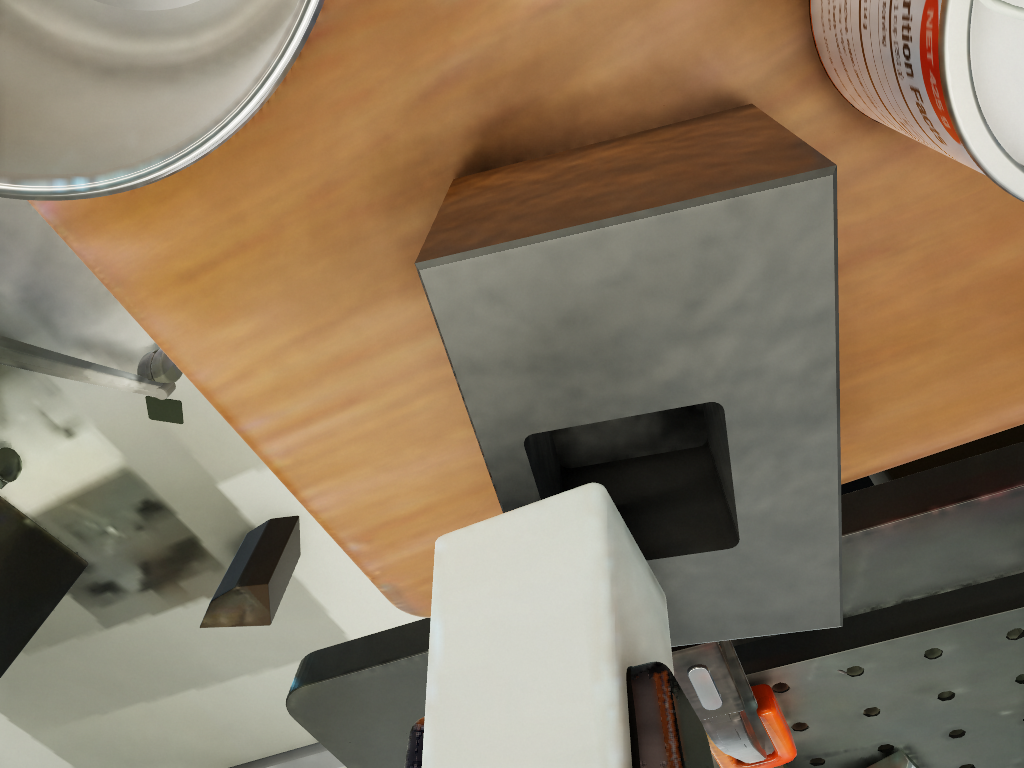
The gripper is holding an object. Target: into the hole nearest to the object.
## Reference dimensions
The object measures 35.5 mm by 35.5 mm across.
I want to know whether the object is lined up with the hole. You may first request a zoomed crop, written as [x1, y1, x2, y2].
[290, 198, 860, 768]
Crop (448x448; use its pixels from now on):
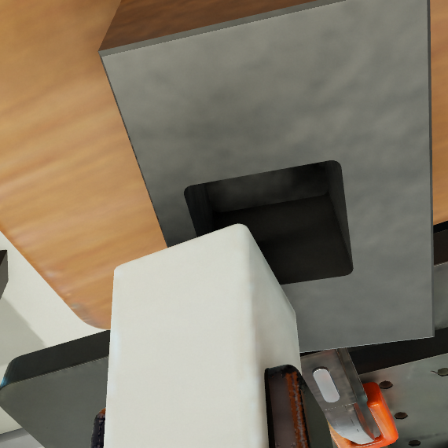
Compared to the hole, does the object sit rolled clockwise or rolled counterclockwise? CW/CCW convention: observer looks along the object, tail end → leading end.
Counterclockwise
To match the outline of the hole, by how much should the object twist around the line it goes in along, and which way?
Clockwise, 12.2°.
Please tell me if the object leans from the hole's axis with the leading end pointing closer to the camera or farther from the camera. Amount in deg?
0.6° closer
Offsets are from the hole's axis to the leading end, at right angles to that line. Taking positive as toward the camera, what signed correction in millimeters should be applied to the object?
+10.0 mm
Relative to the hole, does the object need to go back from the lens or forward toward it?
Forward toward the lens, 10.0 mm.
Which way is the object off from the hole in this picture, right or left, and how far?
Left, 17.5 mm
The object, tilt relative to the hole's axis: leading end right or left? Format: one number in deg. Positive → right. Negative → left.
-1.1
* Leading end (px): [206, 290]
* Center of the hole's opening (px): [271, 232]
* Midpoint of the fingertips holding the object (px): [209, 411]
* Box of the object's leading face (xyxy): [111, 218, 297, 349]
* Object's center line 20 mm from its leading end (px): [208, 358]
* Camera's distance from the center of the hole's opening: 14.0 cm
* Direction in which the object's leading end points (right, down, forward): [0.03, -0.54, 0.84]
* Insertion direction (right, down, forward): [0.05, -0.53, 0.85]
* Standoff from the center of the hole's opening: 9.1 mm
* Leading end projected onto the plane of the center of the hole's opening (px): [206, 264]
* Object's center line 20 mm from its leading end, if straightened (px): [206, 358]
